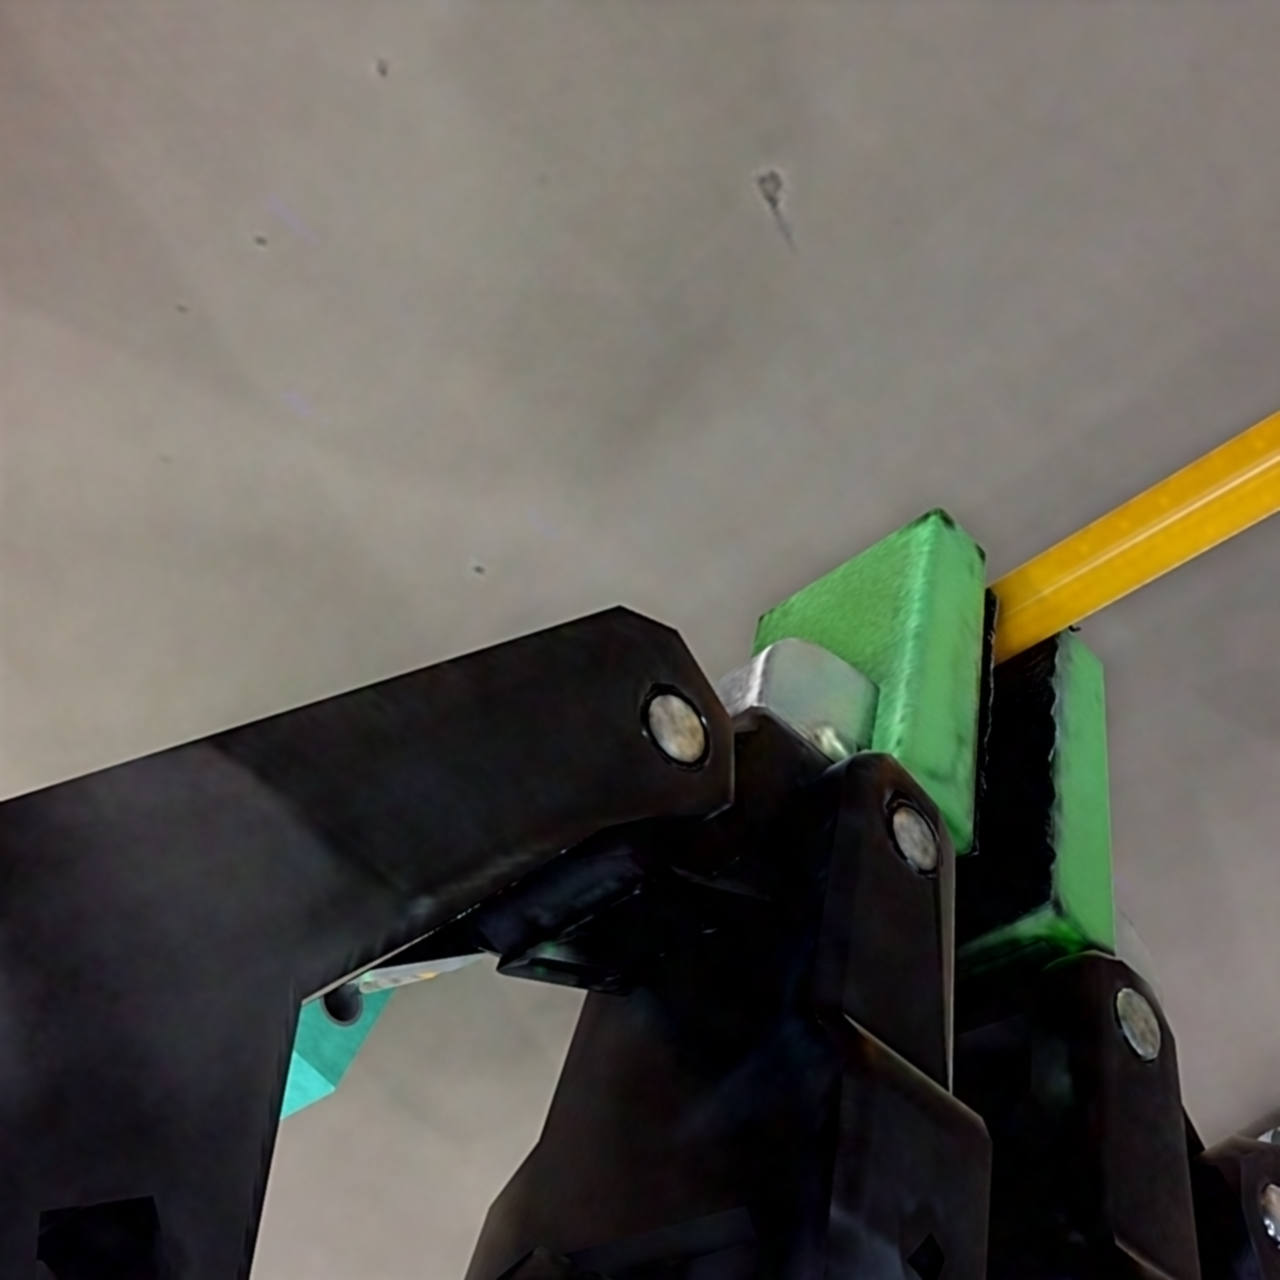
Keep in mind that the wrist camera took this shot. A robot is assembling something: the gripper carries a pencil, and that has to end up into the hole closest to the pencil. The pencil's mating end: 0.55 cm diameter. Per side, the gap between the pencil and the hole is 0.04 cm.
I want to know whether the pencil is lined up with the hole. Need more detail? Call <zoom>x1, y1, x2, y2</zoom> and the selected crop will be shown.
<zoom>280, 940, 380, 1040</zoom>
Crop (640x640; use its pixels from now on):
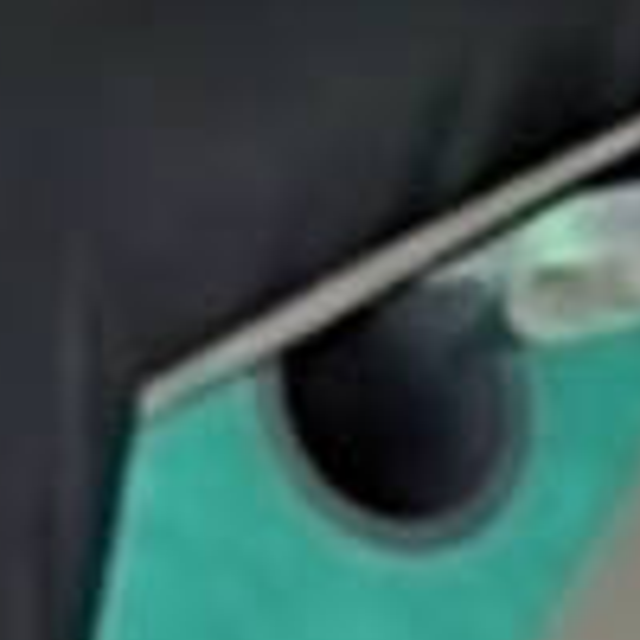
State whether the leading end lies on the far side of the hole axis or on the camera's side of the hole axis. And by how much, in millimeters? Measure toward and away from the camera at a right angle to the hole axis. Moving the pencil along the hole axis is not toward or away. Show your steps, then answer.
Leading end at x=455, y=352, hole at x=394, y=391
Gap along the axis ≈ 2.9 mm
Pushed straight in, it lands at x=383, y=394
Its miss has a component of 10.9 px towards the camera
Scale that way ≈ 34.61 px/mm
Offset = 10.9 / 34.61 = 0.3 mm
Answer: 0.3 mm to the camera's side
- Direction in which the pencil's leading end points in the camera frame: [-0.64, 0.45, 0.62]
